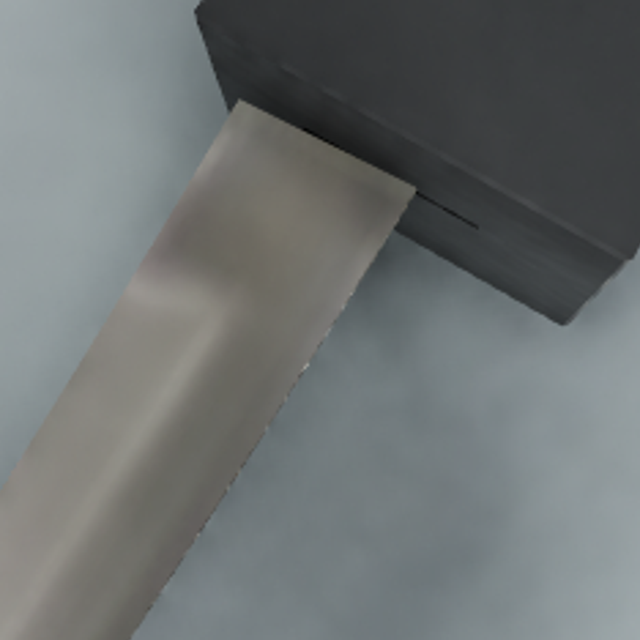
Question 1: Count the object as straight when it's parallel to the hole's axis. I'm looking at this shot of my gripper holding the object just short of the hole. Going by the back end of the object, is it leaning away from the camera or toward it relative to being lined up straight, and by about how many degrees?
Away from the camera, 2.0°
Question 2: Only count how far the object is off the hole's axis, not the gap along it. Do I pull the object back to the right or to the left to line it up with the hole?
right
